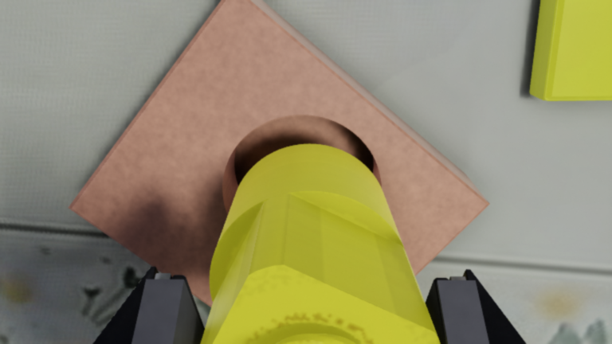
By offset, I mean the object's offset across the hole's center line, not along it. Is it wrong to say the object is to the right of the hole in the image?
No

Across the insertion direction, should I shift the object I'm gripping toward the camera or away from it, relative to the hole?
I should shift it toward the camera.

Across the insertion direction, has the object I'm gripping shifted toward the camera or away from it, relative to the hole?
It has shifted away from the camera.
